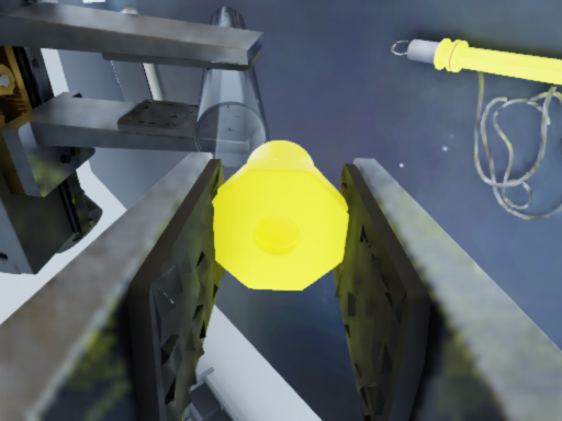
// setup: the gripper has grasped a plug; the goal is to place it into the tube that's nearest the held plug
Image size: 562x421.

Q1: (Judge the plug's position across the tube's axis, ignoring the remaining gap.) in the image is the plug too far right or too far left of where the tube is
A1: too far right
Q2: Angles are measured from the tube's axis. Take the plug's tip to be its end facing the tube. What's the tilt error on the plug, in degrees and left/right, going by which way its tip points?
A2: 6.6° right
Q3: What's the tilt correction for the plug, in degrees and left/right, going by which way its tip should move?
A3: 6.6° left
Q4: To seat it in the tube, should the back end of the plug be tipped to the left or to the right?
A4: right
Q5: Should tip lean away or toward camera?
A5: toward
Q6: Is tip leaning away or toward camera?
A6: away
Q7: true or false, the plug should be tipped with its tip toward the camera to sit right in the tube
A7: true
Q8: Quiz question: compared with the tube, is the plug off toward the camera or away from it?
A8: Away from it
